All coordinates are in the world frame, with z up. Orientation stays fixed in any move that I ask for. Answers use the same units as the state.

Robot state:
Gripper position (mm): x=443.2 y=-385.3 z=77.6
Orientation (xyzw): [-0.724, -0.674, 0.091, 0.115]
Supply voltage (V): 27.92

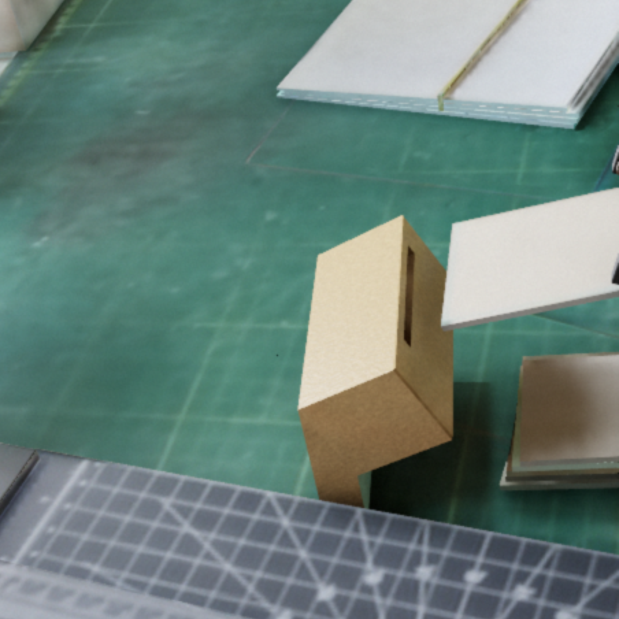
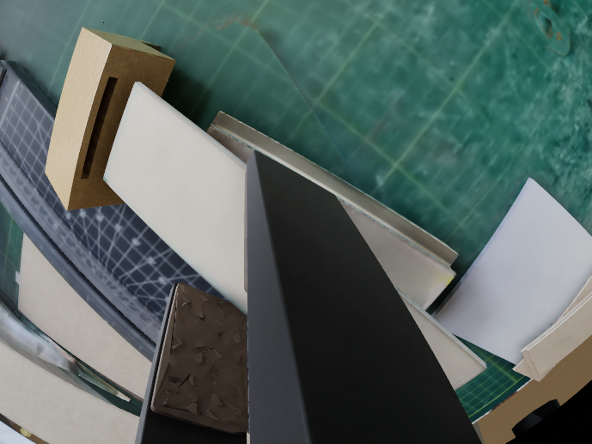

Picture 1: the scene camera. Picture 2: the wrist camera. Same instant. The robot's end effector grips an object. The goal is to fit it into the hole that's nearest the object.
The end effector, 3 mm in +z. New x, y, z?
x=443.2 y=-385.3 z=80.6
